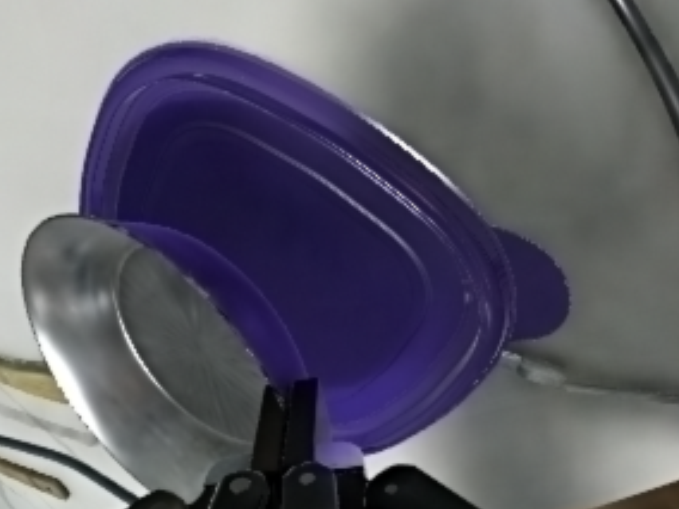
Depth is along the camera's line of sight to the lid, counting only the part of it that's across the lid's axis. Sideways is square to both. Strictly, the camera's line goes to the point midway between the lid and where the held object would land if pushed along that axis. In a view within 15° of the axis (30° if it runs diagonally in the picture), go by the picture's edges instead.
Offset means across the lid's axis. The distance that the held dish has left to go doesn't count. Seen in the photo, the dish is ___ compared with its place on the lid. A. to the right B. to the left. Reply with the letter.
B
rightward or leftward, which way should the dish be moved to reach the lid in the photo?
rightward
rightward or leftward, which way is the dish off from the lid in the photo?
leftward
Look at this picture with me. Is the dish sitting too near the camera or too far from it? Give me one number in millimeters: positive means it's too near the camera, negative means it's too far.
-6.1 mm
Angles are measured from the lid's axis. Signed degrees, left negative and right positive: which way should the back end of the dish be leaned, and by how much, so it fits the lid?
+10.7°
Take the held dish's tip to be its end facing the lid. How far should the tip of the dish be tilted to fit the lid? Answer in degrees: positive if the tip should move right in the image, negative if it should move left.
-10.7°
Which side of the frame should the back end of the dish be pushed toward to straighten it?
Right
